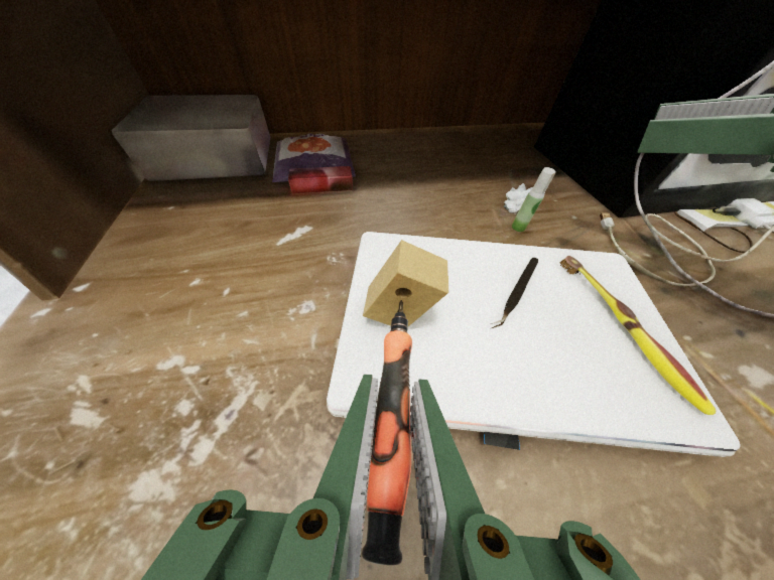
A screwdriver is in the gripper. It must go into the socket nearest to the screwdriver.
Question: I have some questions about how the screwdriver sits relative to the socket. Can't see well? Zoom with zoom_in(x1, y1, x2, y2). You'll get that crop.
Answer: zoom_in(340, 240, 450, 350)
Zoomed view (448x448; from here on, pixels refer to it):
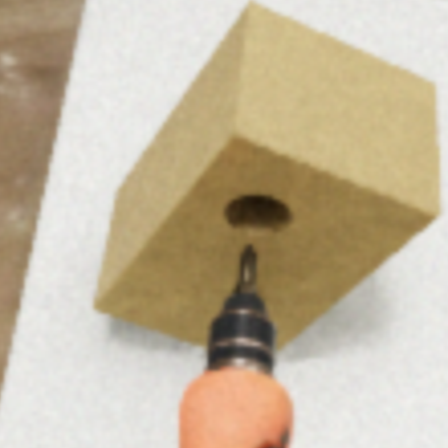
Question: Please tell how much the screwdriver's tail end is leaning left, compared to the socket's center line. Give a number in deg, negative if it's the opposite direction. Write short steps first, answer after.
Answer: Leading end at (249, 245)
30 mm back along its center line: (238, 390)
If it were straight, that would be at (234, 398)
The difference has a component of 3.1 px right
At about 6.34 px/mm, that's 3.1 / 6.34 = 0.5 mm
Its tail end leans asin(0.5 / 30) = 1° that way, so its leading end points left
Answer: -1
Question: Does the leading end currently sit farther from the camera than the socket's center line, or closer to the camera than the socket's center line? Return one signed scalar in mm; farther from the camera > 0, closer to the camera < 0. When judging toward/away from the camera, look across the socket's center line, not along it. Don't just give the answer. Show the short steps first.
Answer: Leading end at (249, 245), socket at (258, 215)
Gap along the axis ≈ 3.4 mm
Pushed straight in, it lands at (251, 229)
Its miss has a component of 14.7 px farther from the camera
Scale that way ≈ 3.39 px/mm
Offset = 14.7 / 3.39 = 4.3 mm
Answer: 4.3
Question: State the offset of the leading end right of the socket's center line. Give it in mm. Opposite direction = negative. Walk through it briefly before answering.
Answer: Leading end at (249, 245), socket at (258, 215)
Gap along the axis ≈ 3.4 mm
Pushed straight in, it lands at (251, 229)
Its miss has a component of 6.0 px left
Scale that way ≈ 5.67 px/mm
Offset = 6.0 / 5.67 = 1.1 mm
Answer: -1.1
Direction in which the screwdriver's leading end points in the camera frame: [0.10, -0.74, 0.67]
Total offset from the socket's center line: 4.5 mm
